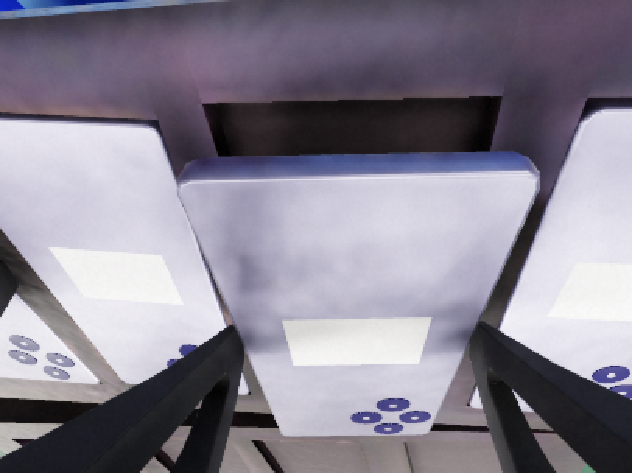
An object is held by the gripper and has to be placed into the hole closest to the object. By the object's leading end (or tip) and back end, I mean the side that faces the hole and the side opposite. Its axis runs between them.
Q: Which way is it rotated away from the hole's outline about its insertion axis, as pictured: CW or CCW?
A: CW
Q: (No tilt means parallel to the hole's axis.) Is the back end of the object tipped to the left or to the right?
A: right
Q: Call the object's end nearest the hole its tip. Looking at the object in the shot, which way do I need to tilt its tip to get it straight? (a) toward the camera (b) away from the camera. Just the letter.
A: b
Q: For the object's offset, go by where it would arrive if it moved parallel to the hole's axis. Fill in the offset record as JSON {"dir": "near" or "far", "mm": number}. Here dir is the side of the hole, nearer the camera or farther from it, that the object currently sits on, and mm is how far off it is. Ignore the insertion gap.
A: {"dir": "far", "mm": 3.1}
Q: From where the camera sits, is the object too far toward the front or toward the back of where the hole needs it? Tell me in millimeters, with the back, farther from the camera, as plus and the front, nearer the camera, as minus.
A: +3.1 mm
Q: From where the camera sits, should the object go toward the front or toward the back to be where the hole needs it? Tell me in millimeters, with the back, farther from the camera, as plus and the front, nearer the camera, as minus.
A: -3.1 mm
